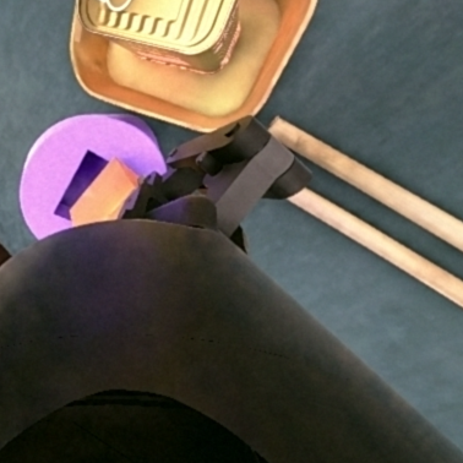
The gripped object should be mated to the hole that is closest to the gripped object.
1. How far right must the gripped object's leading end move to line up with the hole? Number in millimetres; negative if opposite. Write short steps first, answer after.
Leading end at (115, 200), hole at (99, 196)
Gap along the axis ≈ 7.1 mm
Pushed straight in, it lands at (113, 197)
Its miss has a component of 13.4 px right
Scale that way ≈ 1.21 px/mm
Offset = 13.4 / 1.21 = 11.1 mm
Answer: -11.1
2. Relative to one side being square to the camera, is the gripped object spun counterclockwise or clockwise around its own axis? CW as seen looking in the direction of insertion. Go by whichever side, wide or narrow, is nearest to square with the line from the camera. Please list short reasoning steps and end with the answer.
Across its leading end, its midline runs from (94, 225) to (138, 175)
Square to the camera, that would run from (86, 217) to (144, 183)
So it's rolled about 22° counterclockwise
Answer: counterclockwise
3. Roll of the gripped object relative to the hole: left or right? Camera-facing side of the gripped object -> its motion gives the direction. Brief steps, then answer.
Across its leading end, its midline runs from (94, 225) to (138, 175)
Matched to the hole, that would run from (98, 227) to (133, 172)
So it's rolled about 9° right
Answer: right
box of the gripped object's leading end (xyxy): [68, 156, 158, 238]
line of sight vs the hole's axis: 25 deg
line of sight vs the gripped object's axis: 32 deg
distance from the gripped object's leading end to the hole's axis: 11.3 mm
